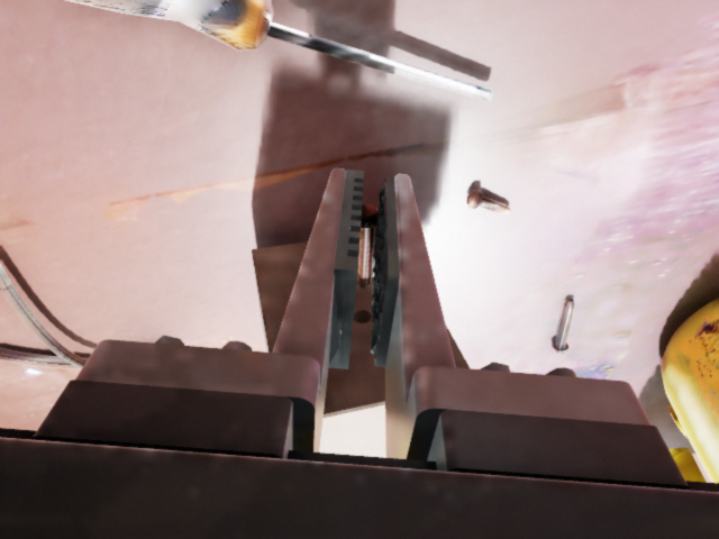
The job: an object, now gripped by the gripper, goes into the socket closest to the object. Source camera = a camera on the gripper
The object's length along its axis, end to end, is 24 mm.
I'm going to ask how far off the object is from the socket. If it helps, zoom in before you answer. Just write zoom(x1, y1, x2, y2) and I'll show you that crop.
zoom(260, 130, 460, 330)
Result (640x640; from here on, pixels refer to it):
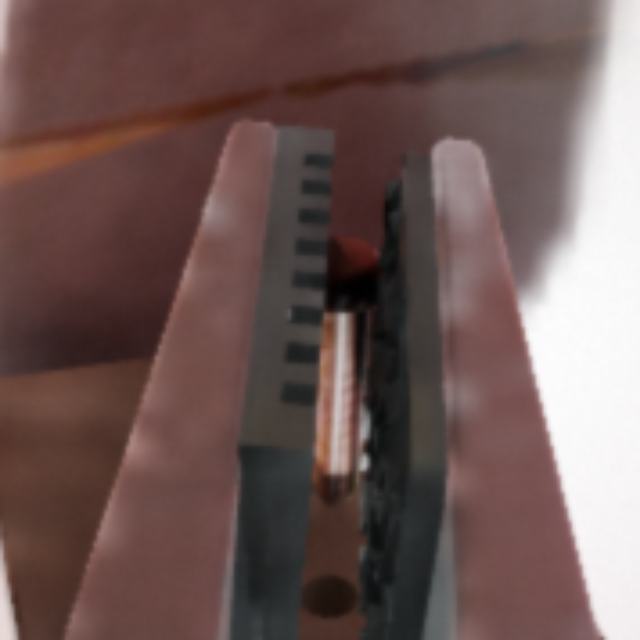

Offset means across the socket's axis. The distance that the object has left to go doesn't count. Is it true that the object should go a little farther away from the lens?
Yes

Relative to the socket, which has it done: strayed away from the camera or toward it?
toward

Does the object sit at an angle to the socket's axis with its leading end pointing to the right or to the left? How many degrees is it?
0 degrees
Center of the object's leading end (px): (333, 498)
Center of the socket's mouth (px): (329, 596)
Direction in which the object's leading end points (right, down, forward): [-0.02, 0.76, 0.65]
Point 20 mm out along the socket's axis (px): (337, 421)
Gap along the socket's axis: 13 mm
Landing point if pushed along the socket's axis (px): (328, 611)
